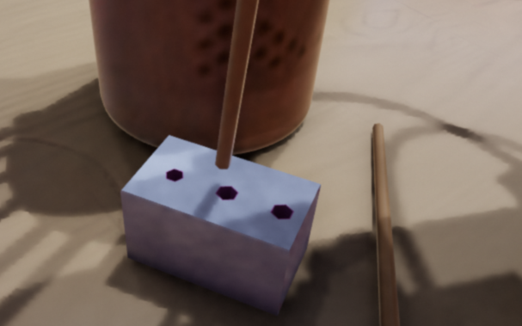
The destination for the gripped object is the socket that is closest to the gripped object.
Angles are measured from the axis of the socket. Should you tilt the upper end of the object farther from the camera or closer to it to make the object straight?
closer
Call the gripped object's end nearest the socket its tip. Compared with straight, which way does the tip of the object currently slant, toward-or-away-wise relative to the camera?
Toward the camera
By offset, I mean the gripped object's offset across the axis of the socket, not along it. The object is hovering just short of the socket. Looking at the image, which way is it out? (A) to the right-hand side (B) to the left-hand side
B
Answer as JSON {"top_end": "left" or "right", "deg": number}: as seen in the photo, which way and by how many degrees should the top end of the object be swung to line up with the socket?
{"top_end": "left", "deg": 4.2}
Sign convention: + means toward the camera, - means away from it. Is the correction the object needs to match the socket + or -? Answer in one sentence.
The correction is +.
